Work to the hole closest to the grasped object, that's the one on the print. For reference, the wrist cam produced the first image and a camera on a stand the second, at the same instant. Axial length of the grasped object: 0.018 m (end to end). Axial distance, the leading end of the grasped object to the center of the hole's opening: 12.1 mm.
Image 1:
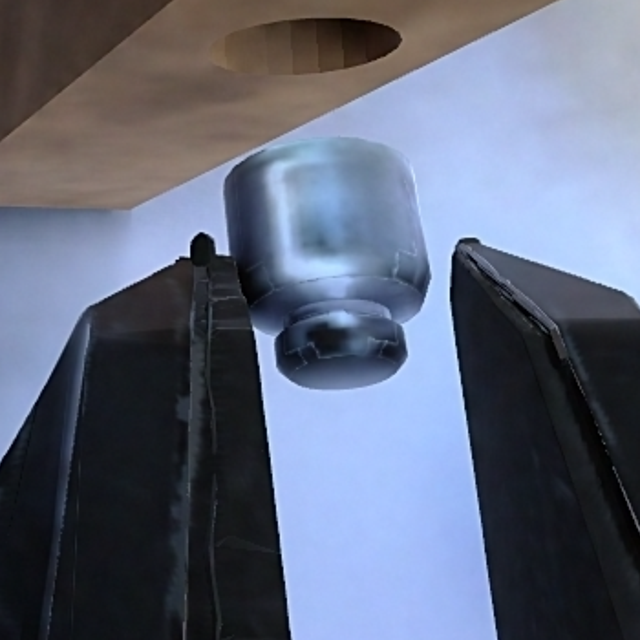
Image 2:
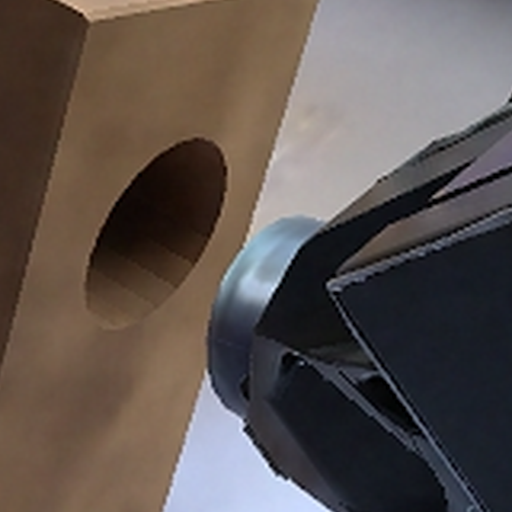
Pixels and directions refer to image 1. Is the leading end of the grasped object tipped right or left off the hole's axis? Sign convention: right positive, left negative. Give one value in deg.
-3
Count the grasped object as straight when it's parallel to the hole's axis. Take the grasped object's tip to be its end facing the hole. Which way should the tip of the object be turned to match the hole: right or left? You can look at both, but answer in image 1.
Right
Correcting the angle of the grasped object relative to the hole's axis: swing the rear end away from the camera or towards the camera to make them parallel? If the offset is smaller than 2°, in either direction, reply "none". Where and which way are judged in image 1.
away
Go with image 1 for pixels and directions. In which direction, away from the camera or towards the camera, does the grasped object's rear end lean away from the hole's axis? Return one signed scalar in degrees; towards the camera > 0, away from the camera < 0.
17
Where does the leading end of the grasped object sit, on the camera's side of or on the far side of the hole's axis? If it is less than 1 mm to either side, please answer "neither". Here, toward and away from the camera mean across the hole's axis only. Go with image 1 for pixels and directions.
far side
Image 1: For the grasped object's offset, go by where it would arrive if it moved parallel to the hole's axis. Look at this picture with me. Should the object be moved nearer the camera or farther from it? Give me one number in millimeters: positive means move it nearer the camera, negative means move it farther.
+2.3 mm
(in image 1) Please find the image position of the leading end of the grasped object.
(317, 181)
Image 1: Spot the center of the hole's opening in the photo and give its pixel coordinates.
(303, 48)
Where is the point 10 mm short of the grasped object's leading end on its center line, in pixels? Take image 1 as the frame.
(330, 282)
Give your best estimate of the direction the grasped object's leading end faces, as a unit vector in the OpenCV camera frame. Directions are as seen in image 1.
[-0.07, -0.84, 0.53]
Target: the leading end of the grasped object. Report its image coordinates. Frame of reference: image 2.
(277, 316)
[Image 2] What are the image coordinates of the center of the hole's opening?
(158, 234)
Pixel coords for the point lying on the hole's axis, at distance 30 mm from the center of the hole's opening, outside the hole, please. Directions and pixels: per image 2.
(458, 409)
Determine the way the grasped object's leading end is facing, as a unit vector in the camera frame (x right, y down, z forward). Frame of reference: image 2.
[-0.76, -0.21, 0.62]
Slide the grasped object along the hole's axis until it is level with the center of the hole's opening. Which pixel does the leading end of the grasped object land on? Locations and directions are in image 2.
(163, 250)
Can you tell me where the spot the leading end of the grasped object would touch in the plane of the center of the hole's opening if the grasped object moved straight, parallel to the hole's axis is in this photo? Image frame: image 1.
(308, 55)
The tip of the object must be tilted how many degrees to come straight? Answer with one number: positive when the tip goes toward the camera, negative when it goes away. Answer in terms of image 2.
+13°
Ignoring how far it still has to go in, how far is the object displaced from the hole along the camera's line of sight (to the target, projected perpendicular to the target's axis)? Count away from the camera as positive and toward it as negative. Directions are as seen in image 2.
+2.2 mm
